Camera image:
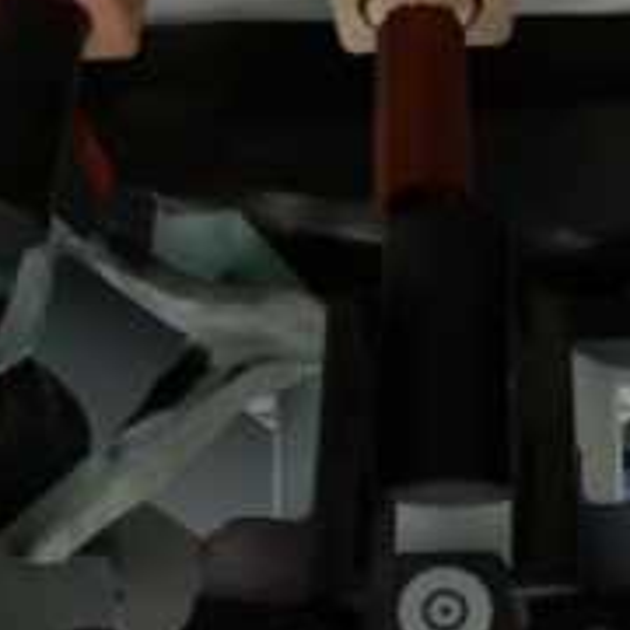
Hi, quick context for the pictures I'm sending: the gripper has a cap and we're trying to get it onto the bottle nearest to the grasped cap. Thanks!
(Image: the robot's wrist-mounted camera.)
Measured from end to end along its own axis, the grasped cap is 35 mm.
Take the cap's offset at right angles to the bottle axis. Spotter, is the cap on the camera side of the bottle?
No
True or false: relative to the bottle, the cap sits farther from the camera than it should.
True
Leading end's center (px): x=448, y=232
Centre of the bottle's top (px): x=423, y=204
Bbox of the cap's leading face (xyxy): [383, 203, 513, 258]
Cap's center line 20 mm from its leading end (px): x=450, y=379
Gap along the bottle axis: 2.5 mm
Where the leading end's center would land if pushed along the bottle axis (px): x=448, y=215
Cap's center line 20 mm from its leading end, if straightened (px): x=453, y=379
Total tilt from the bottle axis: 1 degree
